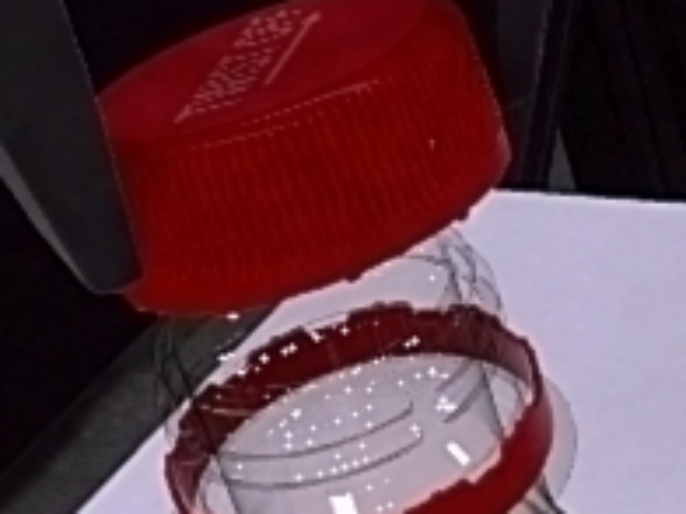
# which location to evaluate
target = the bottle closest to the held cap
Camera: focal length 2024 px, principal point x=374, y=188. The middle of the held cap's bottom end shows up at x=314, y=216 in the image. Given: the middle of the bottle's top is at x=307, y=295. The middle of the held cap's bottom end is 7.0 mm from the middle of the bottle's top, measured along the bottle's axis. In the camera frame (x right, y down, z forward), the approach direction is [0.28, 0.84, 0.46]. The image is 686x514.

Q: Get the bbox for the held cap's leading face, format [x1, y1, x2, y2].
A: [120, 123, 510, 320]
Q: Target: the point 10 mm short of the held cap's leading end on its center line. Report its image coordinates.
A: x=267, y=91
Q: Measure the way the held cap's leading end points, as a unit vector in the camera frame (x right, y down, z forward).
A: [0.32, 0.88, 0.34]
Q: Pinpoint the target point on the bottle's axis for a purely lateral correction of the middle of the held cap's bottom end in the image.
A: x=279, y=216
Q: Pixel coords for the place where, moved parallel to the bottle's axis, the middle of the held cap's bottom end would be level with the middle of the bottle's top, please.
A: x=341, y=295
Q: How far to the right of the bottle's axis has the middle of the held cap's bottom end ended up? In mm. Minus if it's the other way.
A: 2.4
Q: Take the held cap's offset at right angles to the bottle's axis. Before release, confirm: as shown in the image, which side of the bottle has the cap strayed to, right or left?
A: Right
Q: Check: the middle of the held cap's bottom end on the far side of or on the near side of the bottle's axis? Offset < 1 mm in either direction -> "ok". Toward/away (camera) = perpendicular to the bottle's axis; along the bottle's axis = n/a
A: near side
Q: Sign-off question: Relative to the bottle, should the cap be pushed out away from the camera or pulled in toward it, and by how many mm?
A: Out away from the camera, 1.7 mm
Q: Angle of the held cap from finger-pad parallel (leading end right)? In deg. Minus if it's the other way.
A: 0.1
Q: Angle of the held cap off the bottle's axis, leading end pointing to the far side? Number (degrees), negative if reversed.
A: -7.3
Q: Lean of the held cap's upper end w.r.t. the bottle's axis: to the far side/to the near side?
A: far side
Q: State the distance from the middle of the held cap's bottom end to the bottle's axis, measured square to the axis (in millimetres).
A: 2.9 mm
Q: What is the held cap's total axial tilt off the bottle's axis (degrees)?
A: 7.4 deg
